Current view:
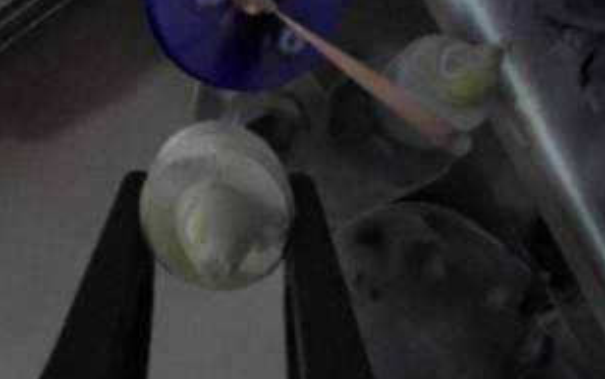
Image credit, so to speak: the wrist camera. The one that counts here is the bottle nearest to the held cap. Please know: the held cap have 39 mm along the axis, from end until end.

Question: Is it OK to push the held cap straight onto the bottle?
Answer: No. Tilt the held cap's tail end 4° toward the bottom of the picture, pivoting on its leading end. Move the held cap 1.13 cm to the right and 0.24 cm toward the bottom of the picture. Then slide it straight on.
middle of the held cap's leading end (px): (217, 186)
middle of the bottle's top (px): (271, 147)
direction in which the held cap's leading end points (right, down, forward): [0.07, -0.13, 0.99]

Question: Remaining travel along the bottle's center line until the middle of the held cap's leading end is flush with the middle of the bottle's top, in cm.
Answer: Unclear when looking along the axis: probably 2.70 to 4.40 cm. A side view would help.
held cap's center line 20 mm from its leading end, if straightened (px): (215, 229)
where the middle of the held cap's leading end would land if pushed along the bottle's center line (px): (219, 136)
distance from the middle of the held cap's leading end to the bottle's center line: 1.16 cm
